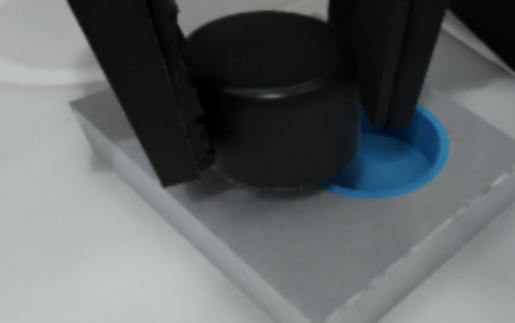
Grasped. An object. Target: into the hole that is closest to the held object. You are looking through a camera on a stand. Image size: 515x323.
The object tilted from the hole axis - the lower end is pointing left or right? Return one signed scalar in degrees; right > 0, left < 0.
1

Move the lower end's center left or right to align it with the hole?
right

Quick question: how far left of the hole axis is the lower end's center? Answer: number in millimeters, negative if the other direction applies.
19.7

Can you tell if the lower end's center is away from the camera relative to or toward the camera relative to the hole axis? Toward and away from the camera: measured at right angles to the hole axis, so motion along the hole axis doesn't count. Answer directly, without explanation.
toward

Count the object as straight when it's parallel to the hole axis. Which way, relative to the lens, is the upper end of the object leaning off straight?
Away from the lens

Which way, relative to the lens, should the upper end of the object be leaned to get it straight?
Toward the lens

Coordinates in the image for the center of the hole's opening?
[369, 139]

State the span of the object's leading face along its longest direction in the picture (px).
159 px

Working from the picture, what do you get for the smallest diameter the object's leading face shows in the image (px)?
93 px

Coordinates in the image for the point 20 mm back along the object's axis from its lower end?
[271, 61]

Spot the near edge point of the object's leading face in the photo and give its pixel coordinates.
[283, 190]

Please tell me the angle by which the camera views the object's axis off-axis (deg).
52°

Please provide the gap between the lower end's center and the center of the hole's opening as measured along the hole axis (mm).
7.4 mm

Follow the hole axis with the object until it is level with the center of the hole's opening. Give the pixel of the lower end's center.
[288, 162]

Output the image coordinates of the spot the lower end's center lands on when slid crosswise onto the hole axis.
[369, 116]

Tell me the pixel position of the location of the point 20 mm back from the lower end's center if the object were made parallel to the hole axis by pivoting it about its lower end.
[273, 64]

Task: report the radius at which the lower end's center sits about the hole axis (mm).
21.1 mm
